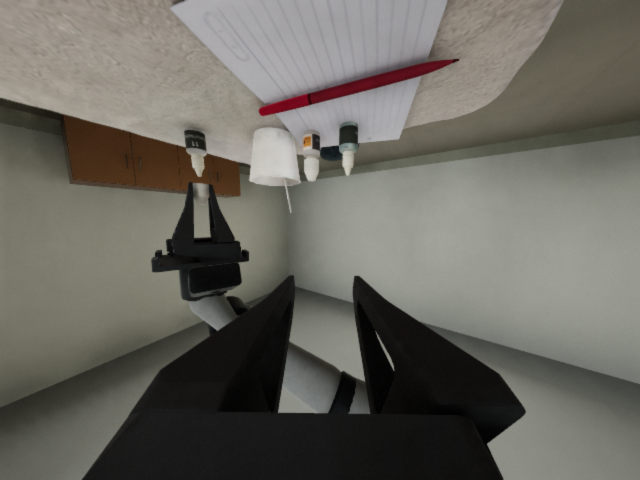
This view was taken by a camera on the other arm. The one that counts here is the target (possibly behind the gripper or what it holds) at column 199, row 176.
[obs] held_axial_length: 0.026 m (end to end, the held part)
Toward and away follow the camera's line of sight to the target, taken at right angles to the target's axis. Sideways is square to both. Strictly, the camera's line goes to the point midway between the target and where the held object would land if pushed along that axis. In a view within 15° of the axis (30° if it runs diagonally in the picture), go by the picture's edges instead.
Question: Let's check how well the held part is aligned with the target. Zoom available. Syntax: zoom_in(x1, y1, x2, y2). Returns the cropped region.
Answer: zoom_in(150, 130, 250, 230)
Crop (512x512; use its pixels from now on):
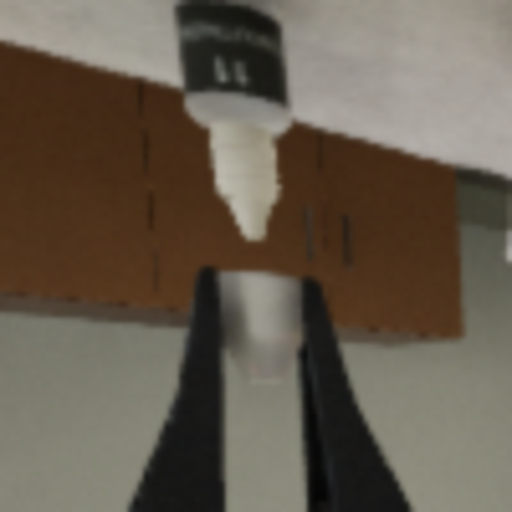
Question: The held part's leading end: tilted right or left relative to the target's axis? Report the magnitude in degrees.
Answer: left, 1°
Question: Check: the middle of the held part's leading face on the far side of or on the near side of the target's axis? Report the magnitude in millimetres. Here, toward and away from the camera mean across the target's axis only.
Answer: Hard to tell from this view: probably between 12.0 mm to the near side and 18.0 mm to the far side. A closer look or another angle would help.
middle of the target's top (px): (253, 238)
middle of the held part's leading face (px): (255, 277)
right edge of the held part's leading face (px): (300, 280)
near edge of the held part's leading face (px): (255, 272)
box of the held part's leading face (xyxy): [209, 271, 300, 283]
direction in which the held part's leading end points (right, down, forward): [-0.01, -0.99, -0.15]
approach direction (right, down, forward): [0.00, -0.99, -0.12]
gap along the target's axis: 9.8 mm
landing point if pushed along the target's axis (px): (252, 237)
